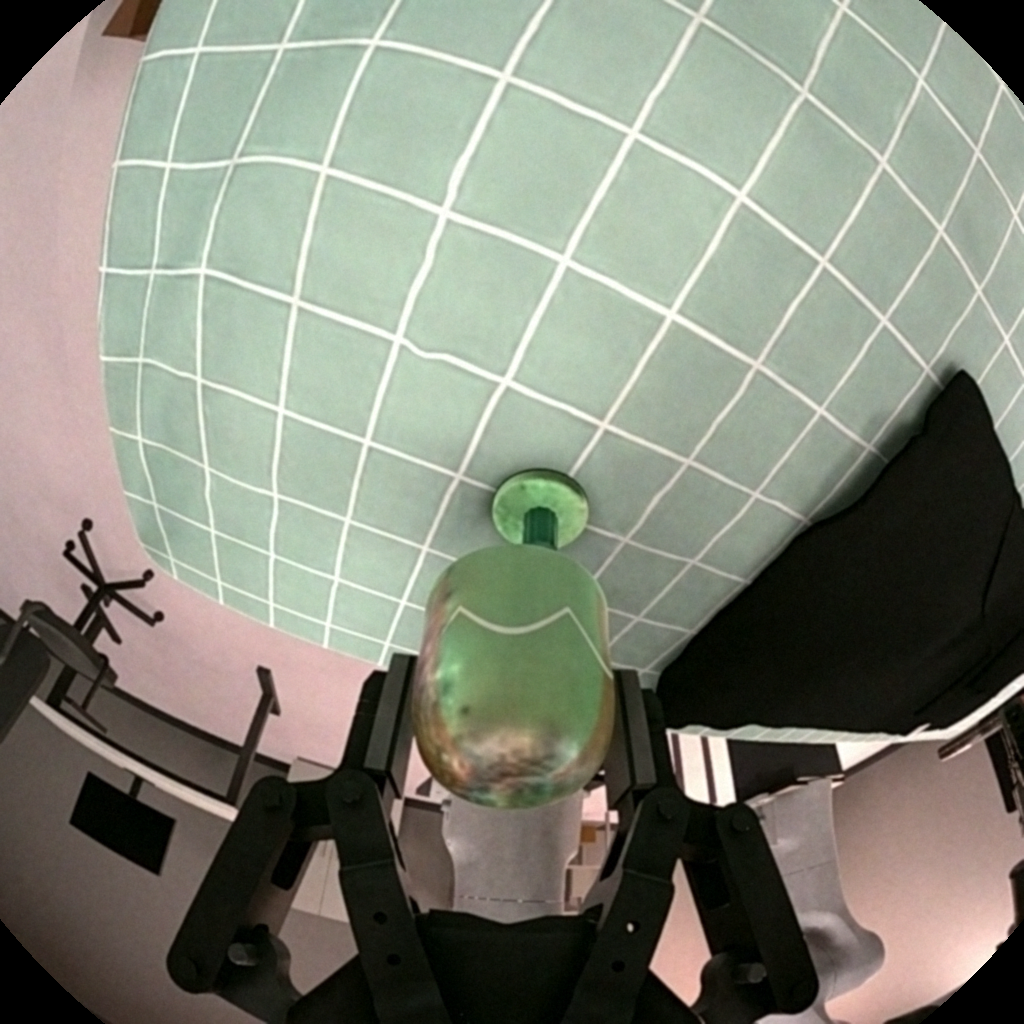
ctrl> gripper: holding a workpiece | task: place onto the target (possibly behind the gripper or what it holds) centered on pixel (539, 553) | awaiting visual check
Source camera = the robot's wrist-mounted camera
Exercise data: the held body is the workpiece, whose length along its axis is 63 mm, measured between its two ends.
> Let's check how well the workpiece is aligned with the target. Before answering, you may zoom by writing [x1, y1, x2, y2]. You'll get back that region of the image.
[330, 460, 660, 790]
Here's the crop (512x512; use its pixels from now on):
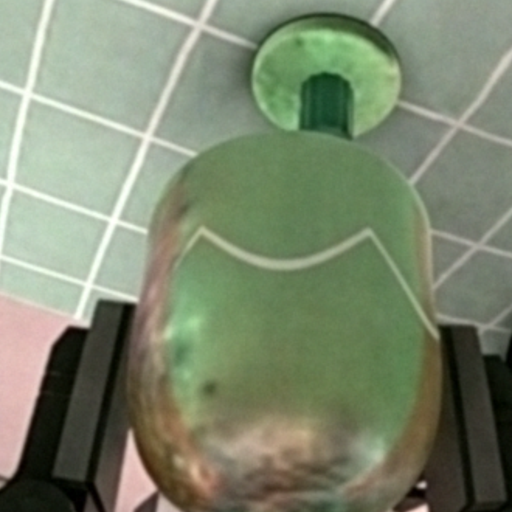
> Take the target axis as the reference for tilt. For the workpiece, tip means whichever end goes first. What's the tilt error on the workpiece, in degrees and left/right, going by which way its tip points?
2° left
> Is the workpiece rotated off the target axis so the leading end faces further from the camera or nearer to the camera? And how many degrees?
Further, 13°
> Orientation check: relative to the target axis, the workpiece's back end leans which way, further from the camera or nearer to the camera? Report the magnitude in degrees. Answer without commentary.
Nearer, 13°
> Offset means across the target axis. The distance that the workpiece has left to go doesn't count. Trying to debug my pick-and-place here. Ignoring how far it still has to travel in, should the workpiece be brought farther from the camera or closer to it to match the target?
Closer
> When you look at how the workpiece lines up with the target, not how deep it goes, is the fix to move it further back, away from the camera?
No
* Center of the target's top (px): (324, 145)
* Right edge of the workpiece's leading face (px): (428, 250)
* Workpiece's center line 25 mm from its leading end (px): (286, 334)
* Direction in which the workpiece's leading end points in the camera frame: [0.02, -0.45, 0.89]
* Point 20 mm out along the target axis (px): (322, 211)
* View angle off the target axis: 45°
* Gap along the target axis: 27.3 mm
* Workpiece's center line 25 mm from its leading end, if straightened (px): (280, 351)
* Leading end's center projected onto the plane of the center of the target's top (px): (295, 156)
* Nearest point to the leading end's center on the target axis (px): (321, 238)
